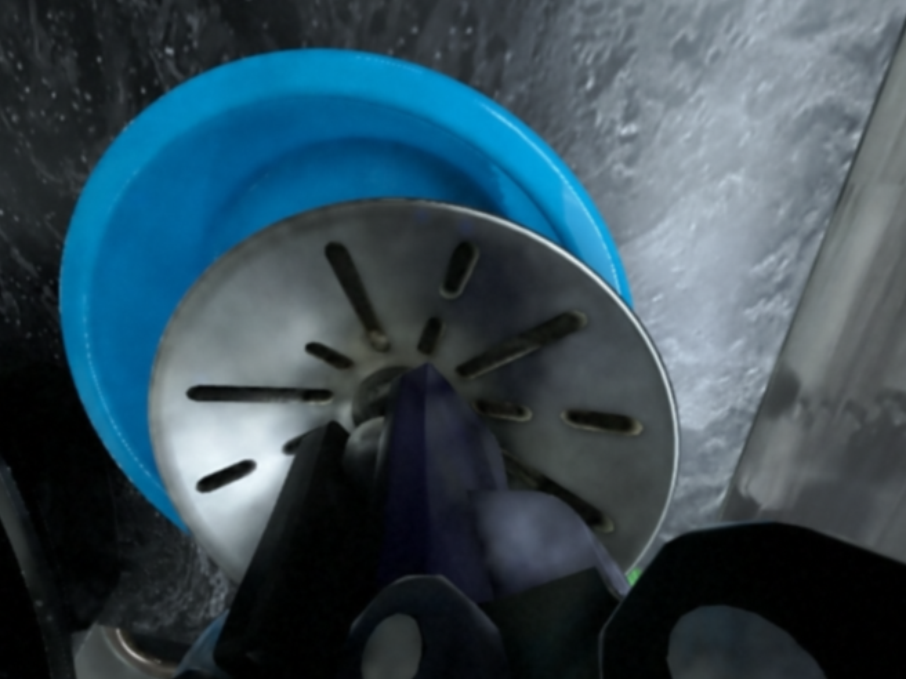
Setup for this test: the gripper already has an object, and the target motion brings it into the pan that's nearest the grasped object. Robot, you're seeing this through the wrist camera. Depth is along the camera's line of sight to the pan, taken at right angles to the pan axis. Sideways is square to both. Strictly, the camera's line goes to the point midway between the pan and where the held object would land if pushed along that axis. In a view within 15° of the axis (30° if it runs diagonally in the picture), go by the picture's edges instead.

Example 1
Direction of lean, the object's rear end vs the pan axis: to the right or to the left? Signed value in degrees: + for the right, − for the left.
1
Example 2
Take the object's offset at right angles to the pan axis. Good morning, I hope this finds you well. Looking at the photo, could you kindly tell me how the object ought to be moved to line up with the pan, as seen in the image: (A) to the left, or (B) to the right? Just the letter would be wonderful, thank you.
A
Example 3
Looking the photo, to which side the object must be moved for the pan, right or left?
Left
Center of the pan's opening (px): (319, 383)
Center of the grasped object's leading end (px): (404, 410)
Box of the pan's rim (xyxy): [84, 95, 599, 580]
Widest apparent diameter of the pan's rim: 532 px
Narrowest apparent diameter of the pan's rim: 464 px
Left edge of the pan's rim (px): (85, 279)
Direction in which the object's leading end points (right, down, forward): [0.14, -0.33, 0.93]
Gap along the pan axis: 1.6 mm
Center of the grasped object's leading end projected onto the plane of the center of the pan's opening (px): (405, 406)
